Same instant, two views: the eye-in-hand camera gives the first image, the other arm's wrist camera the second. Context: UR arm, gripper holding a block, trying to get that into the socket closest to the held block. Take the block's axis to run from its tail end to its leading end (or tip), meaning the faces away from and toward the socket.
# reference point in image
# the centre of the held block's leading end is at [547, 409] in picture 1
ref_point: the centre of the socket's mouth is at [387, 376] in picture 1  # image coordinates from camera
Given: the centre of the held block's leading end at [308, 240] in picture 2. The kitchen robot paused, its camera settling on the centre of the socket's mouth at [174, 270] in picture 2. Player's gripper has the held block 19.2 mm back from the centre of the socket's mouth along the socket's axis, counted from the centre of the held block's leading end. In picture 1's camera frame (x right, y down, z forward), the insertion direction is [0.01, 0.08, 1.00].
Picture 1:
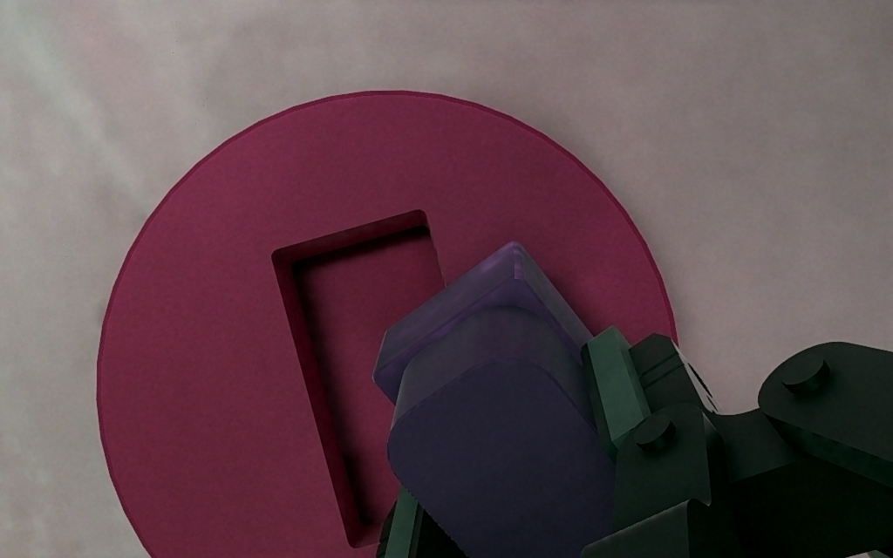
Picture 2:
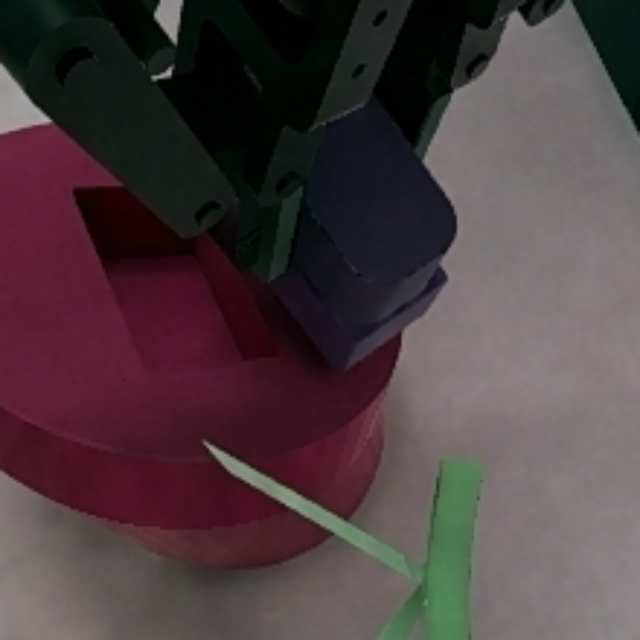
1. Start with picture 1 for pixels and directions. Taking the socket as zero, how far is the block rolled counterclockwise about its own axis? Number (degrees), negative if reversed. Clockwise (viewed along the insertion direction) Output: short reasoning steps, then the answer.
Across its leading end, its midline runs from [482, 451] to [615, 364]
Matched to the socket, that would run from [468, 427] to [627, 389]
So it's rolled about 21° counterclockwise
Final answer: +21
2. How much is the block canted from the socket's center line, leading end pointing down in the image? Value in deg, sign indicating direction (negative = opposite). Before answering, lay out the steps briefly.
Leading end at [547, 409]
30 mm back along its center line: [557, 499]
If it were straight, that would be at [567, 421]
The difference has a component of 80.0 px down in the image
At about 6.4 px/mm, that's 80.0 / 6.4 = 12.5 mm
Its tail end leans asin(12.5 / 30) = 25° that way, so its leading end points up in the image
Final answer: -25
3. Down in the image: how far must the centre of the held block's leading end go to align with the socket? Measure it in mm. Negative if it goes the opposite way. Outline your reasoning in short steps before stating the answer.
Leading end at [547, 409], socket at [387, 376]
Gap along the axis ≈ 19.2 mm
Pushed straight in, it lands at [537, 403]
Its miss has a component of 27.0 px down in the image
Scale that way ≈ 4.7 px/mm
Offset = 27.0 / 4.7 = 5.7 mm
Final answer: -5.7
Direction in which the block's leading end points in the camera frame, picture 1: [0.05, -0.34, 0.94]
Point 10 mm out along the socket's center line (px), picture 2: [175, 237]
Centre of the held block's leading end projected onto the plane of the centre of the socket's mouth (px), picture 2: [296, 300]
